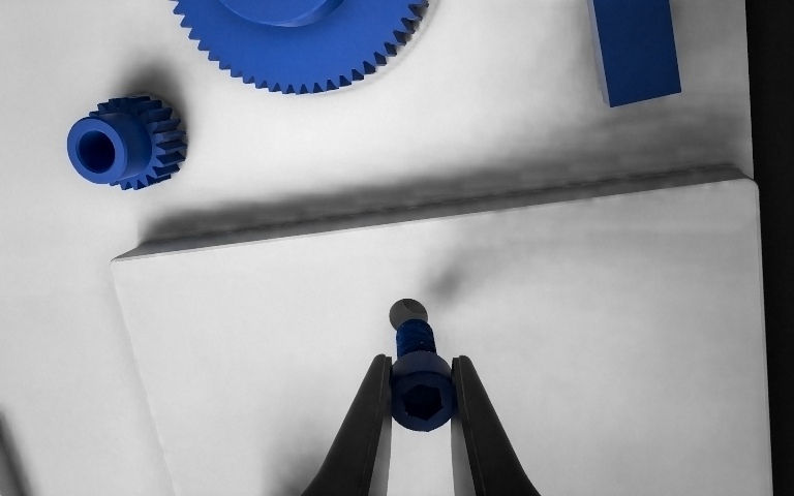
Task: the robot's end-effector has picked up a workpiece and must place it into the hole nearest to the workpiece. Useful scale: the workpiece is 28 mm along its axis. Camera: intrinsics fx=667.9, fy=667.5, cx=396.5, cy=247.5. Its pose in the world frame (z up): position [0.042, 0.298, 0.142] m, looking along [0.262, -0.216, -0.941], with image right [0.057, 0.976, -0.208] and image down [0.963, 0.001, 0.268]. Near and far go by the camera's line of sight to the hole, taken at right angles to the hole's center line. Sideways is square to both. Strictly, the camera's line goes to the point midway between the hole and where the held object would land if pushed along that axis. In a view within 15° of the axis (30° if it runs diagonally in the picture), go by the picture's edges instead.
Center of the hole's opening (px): (408, 317)
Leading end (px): (414, 334)
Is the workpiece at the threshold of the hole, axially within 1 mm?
No
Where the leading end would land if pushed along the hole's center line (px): (421, 320)
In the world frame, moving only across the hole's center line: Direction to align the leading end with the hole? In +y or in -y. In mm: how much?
-y, 3.0 mm
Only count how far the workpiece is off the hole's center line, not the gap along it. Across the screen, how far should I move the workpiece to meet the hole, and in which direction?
3.0 mm to the left
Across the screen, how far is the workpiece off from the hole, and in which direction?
3.0 mm to the right
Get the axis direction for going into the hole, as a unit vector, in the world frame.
[0.00, 0.00, -1.00]
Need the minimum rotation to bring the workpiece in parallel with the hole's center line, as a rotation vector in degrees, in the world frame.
[13, -3, 0]
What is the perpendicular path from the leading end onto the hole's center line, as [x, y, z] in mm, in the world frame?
[-0.7, -3.0, 0.0]
